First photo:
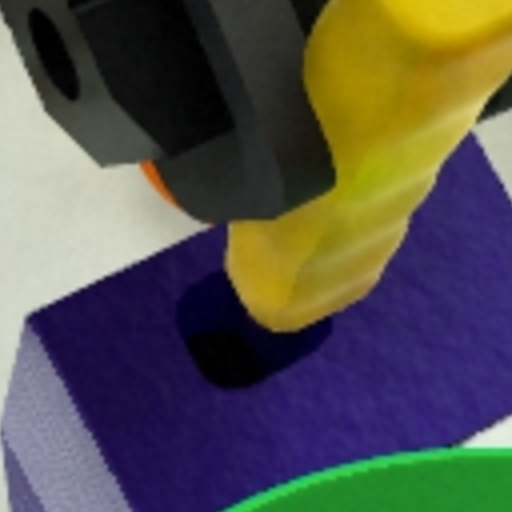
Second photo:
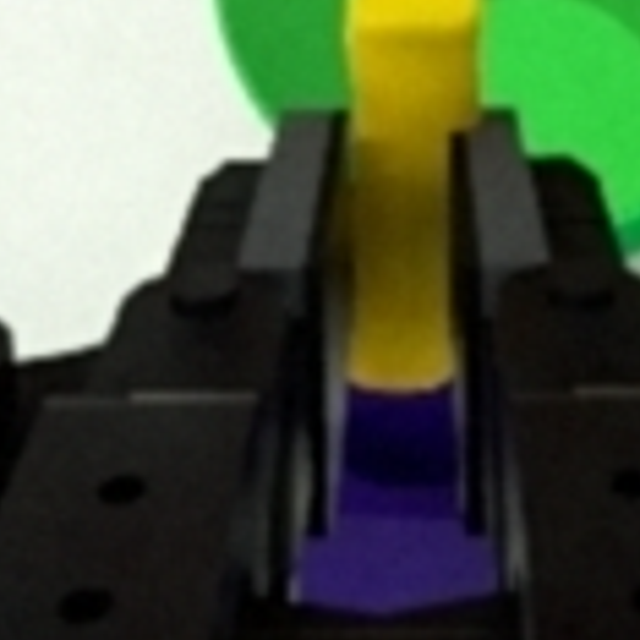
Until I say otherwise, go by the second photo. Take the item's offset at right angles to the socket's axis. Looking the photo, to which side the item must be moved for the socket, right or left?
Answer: Right
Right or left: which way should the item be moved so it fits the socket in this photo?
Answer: right
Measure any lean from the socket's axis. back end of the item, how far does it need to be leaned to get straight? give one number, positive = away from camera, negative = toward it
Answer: +5°
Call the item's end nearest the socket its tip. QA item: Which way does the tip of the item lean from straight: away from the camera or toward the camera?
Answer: The tip leans 5° away from the camera.
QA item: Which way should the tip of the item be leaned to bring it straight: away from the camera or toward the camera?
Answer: The tip should be leaned 5° toward the camera.
